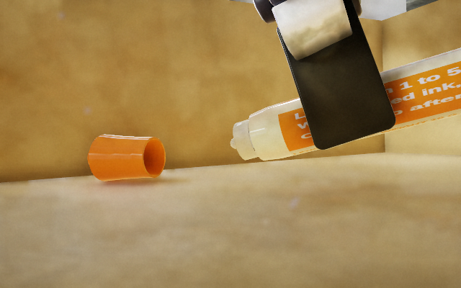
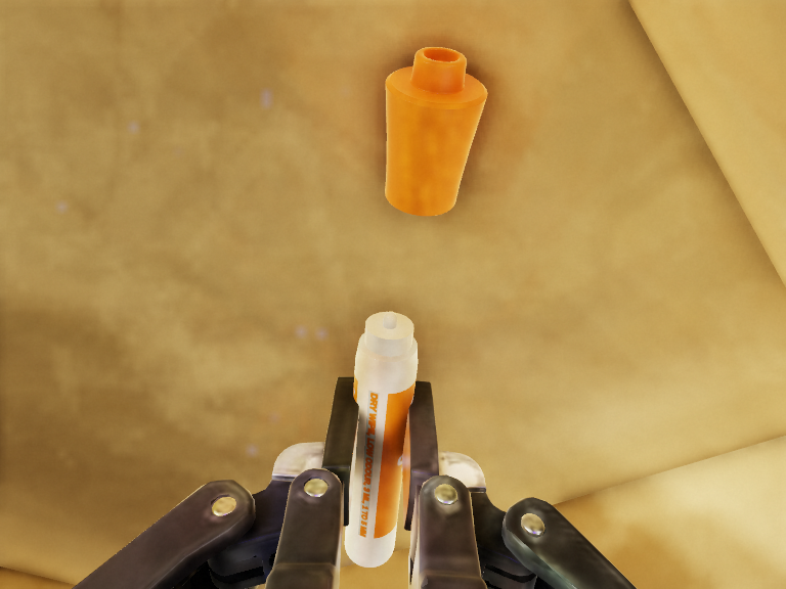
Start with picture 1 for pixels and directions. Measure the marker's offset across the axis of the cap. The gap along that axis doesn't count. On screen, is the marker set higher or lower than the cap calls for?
higher
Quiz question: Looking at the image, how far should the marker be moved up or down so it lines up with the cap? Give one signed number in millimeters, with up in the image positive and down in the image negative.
-4 mm
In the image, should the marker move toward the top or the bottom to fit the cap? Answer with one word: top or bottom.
bottom
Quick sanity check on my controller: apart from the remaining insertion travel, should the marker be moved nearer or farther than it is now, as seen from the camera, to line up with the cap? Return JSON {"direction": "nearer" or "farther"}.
{"direction": "farther"}
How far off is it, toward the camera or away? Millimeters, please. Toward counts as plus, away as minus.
+4 mm
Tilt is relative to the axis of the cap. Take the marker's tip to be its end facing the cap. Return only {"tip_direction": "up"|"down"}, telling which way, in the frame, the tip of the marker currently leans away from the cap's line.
{"tip_direction": "down"}
